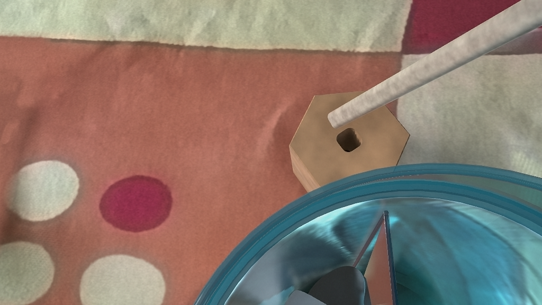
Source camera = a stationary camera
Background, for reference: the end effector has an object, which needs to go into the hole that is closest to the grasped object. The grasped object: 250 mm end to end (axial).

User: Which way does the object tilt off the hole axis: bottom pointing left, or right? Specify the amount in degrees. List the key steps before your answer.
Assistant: Bottom at (335, 119)
50 mm back along its center line: (415, 76)
If it were straight, that would be at (342, 54)
The difference has a component of 75.9 px right
At about 3.53 px/mm, that's 75.9 / 3.53 = 21.5 mm
Its upper end leans asin(21.5 / 50) = 25° that way, so its bottom points left
=> left, 25°
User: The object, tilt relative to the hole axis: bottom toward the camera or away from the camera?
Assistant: away
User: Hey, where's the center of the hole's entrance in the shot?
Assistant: (349, 139)
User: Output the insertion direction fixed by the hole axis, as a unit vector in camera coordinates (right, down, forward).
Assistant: [0.09, 0.31, 0.95]
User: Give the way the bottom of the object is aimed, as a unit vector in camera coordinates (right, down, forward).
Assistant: [-0.34, 0.19, 0.92]
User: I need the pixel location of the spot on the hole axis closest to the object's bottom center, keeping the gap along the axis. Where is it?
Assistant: (352, 121)
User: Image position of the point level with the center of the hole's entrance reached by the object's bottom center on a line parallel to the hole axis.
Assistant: (334, 138)
